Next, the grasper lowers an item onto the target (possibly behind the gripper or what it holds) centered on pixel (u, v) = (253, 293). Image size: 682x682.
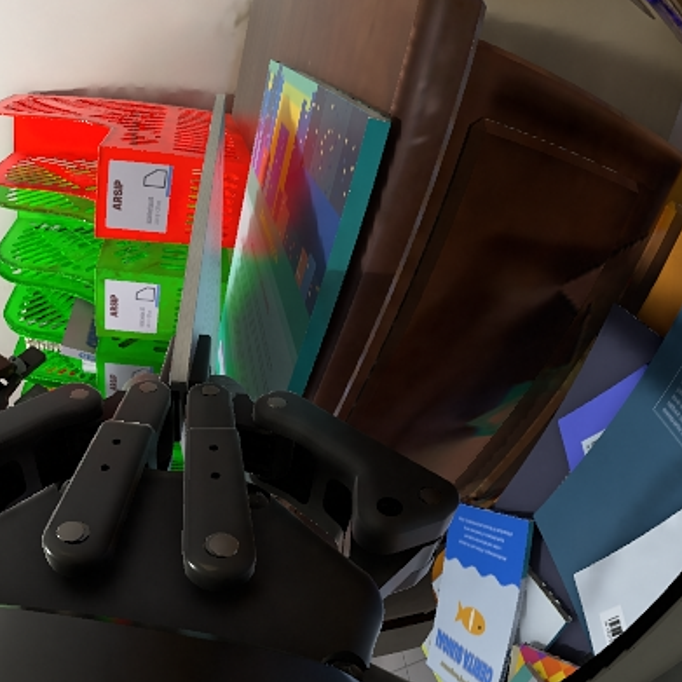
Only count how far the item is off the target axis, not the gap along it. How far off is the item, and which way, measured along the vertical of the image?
27.1 mm toward the bottom

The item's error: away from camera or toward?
Toward the camera.

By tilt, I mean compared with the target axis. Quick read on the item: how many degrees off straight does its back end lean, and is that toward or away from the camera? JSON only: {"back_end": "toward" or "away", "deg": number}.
{"back_end": "away", "deg": 9.5}

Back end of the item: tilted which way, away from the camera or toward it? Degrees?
Away from the camera, 9.5°

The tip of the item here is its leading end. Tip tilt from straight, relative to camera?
9.5° toward the camera.
